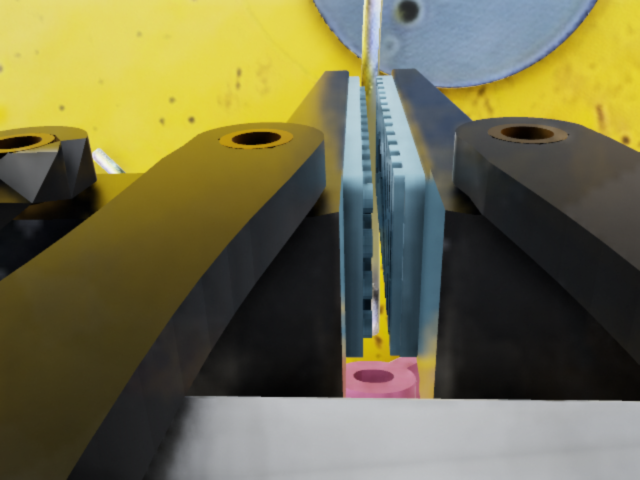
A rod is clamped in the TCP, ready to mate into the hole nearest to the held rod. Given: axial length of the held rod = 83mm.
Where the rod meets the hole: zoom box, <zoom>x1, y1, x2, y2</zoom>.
<zoom>280, 200, 530, 450</zoom>
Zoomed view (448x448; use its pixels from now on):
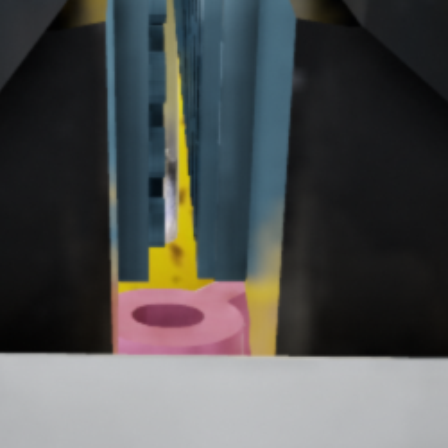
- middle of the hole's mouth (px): (167, 315)
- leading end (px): (164, 237)
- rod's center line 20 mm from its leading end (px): (167, 98)
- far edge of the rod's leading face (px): (164, 230)
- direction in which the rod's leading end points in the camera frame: [0.02, 0.91, 0.42]
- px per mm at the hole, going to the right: 7.9
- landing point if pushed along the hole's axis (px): (162, 303)
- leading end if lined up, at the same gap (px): (169, 247)
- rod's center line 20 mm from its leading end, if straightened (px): (168, 84)
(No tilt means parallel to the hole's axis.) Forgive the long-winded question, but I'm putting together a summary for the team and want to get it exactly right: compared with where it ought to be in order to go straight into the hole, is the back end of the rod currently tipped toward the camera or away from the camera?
Toward
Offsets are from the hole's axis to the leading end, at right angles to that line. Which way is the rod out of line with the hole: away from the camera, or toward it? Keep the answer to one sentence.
It is out of line away from the camera.
